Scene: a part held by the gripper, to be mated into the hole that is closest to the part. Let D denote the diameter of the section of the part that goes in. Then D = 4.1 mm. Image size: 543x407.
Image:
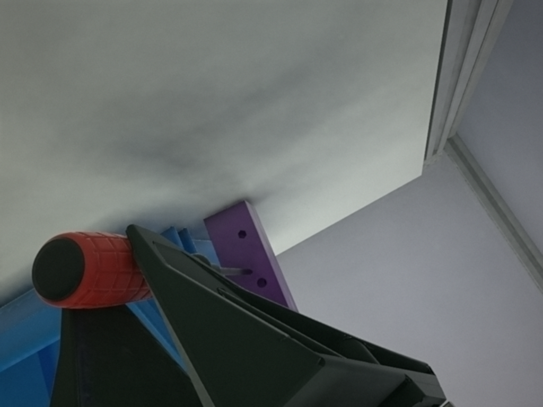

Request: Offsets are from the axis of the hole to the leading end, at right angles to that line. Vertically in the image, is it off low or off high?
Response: High

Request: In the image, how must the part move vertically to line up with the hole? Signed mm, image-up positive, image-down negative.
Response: -7.6 mm

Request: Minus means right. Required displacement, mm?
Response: -6.7 mm

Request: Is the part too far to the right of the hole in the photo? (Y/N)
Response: N

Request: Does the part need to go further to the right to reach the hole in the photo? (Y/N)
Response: Y

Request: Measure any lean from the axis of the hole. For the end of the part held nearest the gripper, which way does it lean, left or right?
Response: left

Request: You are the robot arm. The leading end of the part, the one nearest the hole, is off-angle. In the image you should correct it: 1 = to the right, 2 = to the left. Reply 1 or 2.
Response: 2
